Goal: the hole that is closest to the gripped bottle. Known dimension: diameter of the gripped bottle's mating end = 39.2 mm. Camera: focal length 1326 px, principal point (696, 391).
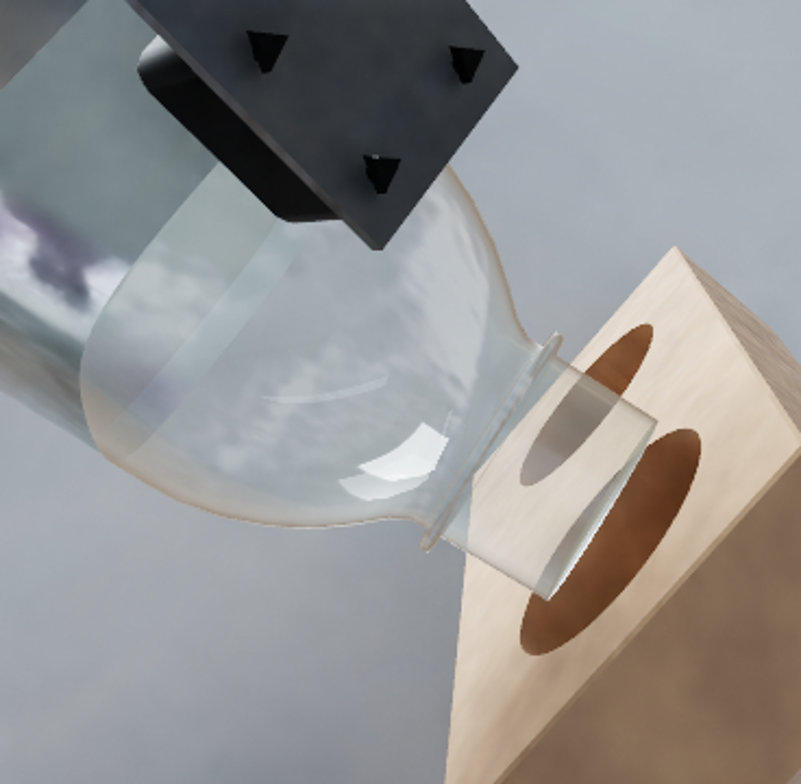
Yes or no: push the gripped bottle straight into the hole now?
No. Tilt the gripped bottle's tail end 6.0° toward the top of the picture and 13.1° toward the viewer, pivoting on its leading end. Shift the gripped bottle 0.30 cm toward the bottom of the picture and 0.70 cm away from the viewer. Then slide it straight in.
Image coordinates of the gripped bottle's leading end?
(602, 509)
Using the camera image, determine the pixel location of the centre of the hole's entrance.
(608, 537)
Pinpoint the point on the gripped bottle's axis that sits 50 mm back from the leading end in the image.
(327, 339)
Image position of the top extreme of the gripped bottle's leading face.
(657, 420)
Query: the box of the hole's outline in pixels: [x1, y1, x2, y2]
[519, 428, 700, 655]
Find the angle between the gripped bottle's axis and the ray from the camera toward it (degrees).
87.0°
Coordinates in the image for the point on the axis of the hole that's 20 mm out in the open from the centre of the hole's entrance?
(512, 464)
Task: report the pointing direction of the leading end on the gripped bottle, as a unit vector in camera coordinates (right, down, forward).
[0.85, 0.53, 0.07]
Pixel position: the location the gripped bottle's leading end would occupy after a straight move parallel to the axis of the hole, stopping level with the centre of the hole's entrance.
(630, 530)
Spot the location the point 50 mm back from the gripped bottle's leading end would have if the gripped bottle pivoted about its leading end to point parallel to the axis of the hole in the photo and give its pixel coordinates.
(343, 308)
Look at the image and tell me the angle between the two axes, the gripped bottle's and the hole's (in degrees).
14.4°
